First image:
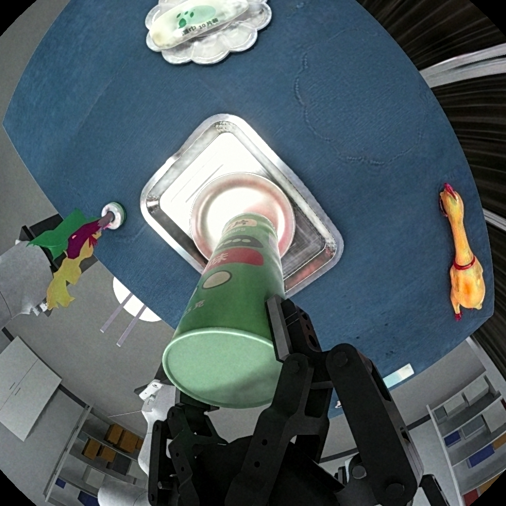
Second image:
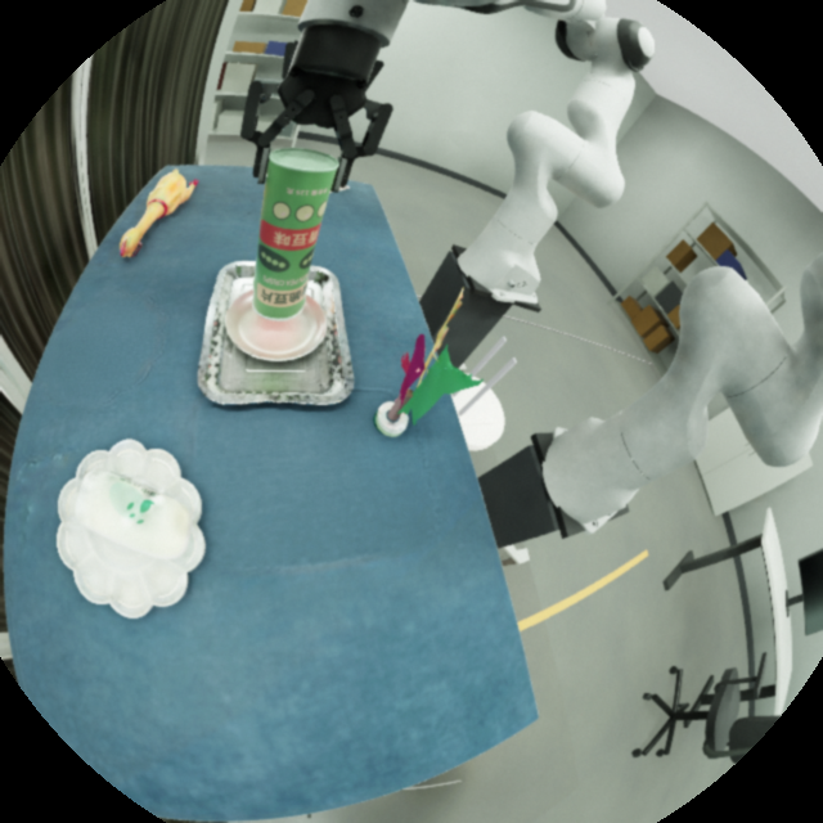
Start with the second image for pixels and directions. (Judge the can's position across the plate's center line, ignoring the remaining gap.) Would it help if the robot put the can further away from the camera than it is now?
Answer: No
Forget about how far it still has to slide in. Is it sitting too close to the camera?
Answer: No
